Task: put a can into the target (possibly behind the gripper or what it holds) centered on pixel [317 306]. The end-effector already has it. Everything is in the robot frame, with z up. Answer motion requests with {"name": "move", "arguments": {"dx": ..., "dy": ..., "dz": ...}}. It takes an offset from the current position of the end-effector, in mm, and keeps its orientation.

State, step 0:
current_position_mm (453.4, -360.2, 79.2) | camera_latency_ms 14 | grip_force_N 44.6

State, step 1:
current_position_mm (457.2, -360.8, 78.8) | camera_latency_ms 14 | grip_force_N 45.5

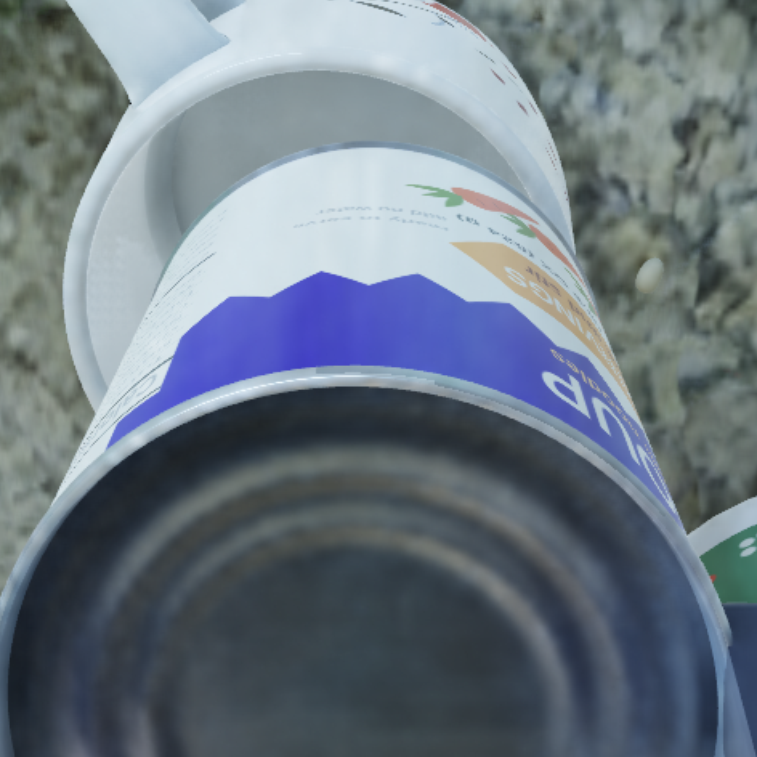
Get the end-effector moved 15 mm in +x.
{"name": "move", "arguments": {"dx": 15.0, "dy": 0.0, "dz": 0.0}}
